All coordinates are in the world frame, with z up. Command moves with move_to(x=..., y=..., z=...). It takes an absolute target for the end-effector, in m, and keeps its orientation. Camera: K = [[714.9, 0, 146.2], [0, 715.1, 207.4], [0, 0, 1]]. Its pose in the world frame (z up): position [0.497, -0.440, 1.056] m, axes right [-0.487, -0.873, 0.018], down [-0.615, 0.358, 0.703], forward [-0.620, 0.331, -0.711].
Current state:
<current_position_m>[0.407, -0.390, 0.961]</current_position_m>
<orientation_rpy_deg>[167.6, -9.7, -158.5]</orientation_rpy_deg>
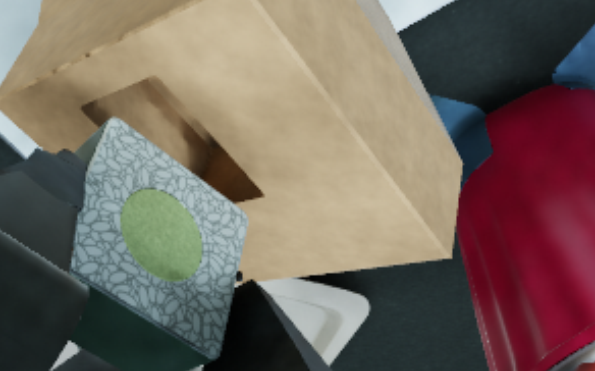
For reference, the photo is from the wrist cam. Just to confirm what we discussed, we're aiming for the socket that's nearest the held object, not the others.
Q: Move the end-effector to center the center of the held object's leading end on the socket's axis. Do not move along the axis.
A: move_to(x=0.404, y=-0.388, z=0.960)
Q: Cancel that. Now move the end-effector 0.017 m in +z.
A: move_to(x=0.407, y=-0.390, z=0.978)
